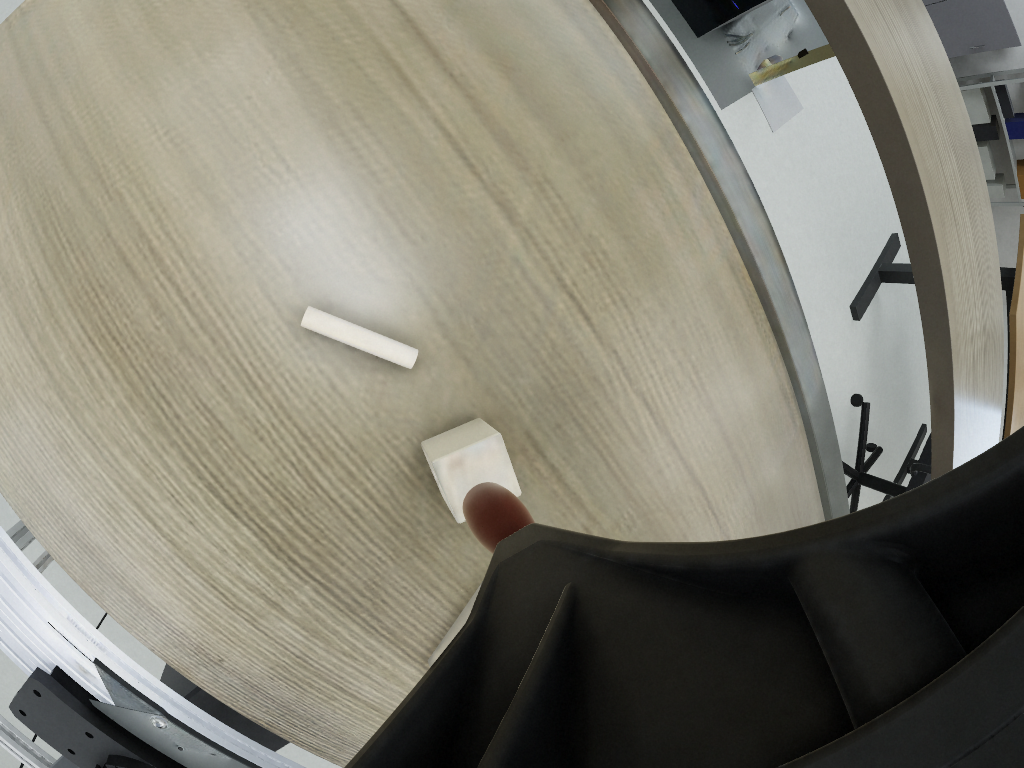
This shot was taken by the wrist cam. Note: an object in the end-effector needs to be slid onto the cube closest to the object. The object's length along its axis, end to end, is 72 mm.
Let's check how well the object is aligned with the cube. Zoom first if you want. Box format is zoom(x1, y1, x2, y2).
zoom(340, 390, 550, 600)
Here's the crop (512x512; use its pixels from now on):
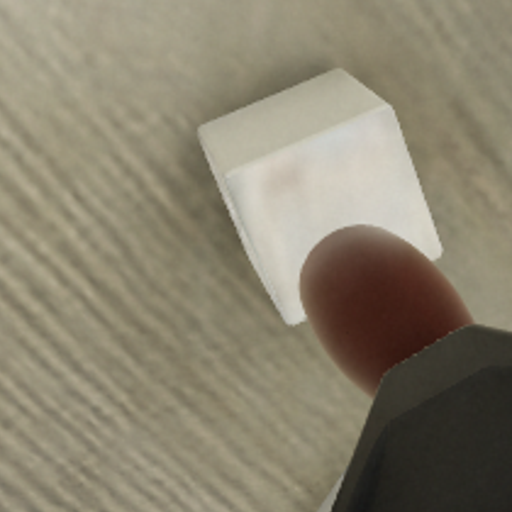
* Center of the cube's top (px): [340, 221]
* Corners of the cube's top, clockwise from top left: [224, 179], [394, 105], [447, 257], [289, 331]
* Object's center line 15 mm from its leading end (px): [384, 314]
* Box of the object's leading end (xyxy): [297, 222, 415, 337]
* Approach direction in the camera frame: [-0.35, -0.16, 0.92]
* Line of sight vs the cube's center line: 27.1 degrees
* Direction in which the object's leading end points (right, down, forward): [-0.29, -0.05, 0.95]
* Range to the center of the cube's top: 17.8 cm
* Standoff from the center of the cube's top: 18 mm
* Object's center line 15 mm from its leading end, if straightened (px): [391, 325]
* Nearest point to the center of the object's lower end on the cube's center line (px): [375, 263]
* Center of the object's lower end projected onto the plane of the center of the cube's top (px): [323, 236]
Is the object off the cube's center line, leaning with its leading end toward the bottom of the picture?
Yes
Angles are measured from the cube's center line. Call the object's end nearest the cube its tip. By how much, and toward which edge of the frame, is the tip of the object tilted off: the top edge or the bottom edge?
6.3° toward the bottom edge
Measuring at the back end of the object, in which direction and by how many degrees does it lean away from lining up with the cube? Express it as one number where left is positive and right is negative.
+3.4°
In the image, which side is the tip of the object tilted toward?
Right
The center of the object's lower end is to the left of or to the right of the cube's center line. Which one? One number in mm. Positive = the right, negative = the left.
-3
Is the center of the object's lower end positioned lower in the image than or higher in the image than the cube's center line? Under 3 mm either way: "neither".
neither
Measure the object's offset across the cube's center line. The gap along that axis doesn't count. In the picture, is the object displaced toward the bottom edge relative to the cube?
Yes
